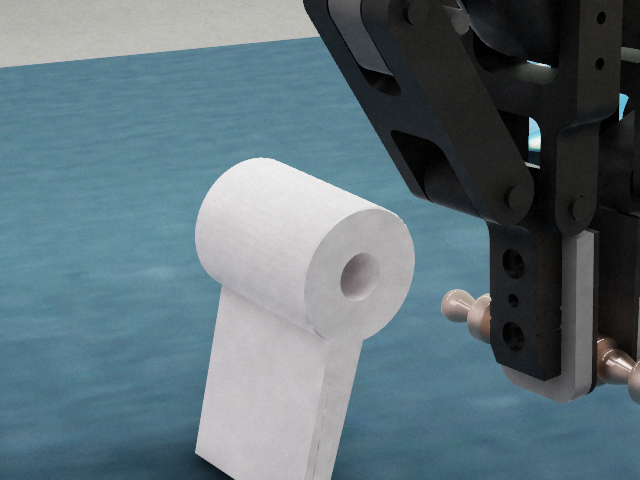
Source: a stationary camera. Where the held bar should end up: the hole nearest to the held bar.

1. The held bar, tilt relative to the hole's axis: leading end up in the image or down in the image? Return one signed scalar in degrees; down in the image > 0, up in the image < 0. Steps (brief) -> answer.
Leading end at (449, 302)
50 mm back along its center line: (610, 365)
If it were straight, that would be at (605, 377)
The difference has a component of 13.5 px up in the image
At about 4.73 px/mm, that's 13.5 / 4.73 = 2.9 mm
Its back end leans asin(2.9 / 50) = 3° that way, so its leading end points down in the image
Final answer: +3
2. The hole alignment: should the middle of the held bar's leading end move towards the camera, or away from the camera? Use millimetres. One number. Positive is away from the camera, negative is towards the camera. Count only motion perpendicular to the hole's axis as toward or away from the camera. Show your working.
Leading end at (449, 302), hole at (360, 276)
Gap along the axis ≈ 22.2 mm
Pushed straight in, it lands at (387, 273)
Its miss has a component of 23.1 px away from the camera
Scale that way ≈ 3.01 px/mm
Offset = 23.1 / 3.01 = 7.7 mm
Final answer: -7.7
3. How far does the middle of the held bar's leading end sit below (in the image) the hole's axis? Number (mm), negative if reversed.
-3.6
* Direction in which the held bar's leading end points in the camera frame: [-0.63, -0.24, 0.73]
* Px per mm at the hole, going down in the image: 4.2
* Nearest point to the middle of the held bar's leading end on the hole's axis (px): (421, 306)
